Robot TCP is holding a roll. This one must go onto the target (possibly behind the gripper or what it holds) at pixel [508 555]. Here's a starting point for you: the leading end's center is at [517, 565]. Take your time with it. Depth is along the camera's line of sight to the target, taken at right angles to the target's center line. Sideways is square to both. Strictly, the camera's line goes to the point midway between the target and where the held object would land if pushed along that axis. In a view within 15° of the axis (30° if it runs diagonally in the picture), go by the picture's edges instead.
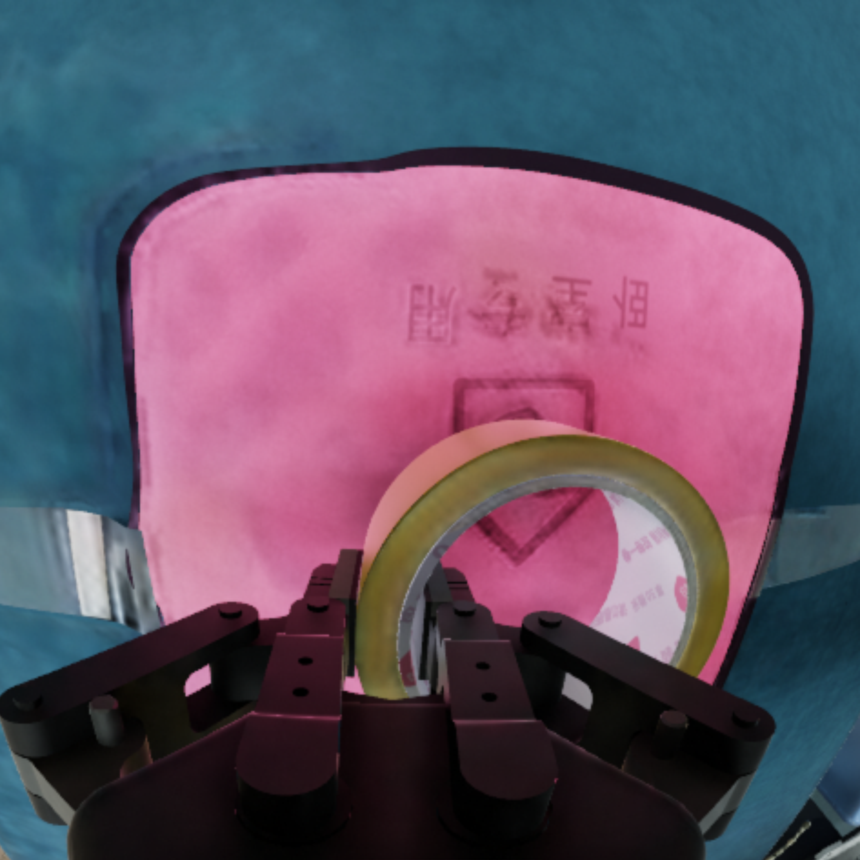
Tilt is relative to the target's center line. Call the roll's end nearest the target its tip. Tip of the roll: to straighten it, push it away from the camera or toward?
Toward
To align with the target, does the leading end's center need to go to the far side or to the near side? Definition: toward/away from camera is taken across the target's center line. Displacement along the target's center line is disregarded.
Far side
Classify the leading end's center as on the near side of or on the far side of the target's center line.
Near side
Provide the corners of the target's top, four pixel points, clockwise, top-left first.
[127, 162], [807, 234], [686, 748], [193, 790]
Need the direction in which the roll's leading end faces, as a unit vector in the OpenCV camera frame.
[0.04, -0.11, 0.99]
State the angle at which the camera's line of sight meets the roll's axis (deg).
25°
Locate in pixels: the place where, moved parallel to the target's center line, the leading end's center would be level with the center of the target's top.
[494, 529]
